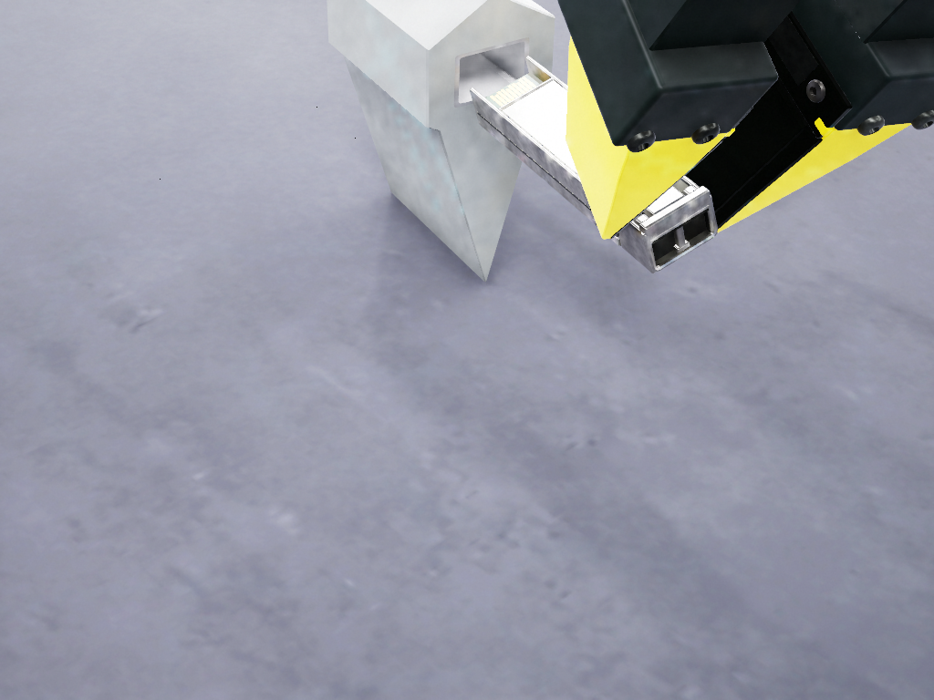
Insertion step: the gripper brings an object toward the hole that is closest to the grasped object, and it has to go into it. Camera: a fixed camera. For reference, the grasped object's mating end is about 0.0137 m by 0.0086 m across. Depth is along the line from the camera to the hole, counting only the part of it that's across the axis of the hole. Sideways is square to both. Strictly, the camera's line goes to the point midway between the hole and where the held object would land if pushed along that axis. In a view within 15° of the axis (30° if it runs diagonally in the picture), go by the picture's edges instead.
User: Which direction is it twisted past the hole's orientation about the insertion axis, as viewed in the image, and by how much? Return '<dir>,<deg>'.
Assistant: counterclockwise,17

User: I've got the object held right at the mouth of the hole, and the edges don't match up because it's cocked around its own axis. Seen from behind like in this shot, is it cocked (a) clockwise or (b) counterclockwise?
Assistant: b

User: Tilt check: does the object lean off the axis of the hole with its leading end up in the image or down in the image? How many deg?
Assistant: Up, 1°

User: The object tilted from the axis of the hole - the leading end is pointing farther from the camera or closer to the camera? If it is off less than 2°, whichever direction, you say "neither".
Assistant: neither

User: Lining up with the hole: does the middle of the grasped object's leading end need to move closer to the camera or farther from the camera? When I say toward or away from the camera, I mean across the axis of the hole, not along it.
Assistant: Farther

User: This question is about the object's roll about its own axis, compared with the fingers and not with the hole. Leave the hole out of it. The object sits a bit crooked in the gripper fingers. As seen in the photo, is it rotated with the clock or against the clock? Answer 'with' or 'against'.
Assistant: against

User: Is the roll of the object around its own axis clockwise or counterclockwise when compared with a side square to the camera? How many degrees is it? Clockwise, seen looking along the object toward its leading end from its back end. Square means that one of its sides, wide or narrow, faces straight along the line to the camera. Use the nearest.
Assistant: Clockwise, 28°

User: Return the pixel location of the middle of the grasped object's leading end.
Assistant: [501, 88]

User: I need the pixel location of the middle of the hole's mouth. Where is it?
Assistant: [492, 72]

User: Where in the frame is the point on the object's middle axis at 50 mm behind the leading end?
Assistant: [658, 216]

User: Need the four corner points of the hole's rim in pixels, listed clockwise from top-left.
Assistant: [459, 58], [525, 40], [523, 86], [458, 104]

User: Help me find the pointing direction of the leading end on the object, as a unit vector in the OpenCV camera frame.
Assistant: [-0.50, -0.54, 0.68]

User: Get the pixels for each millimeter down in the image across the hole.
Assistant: 5.3

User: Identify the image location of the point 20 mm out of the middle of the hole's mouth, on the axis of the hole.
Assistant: [549, 117]

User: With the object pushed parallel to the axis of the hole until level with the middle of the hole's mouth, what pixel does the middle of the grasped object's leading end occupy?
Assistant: [479, 70]

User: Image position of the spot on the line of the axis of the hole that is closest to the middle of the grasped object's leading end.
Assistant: [514, 90]
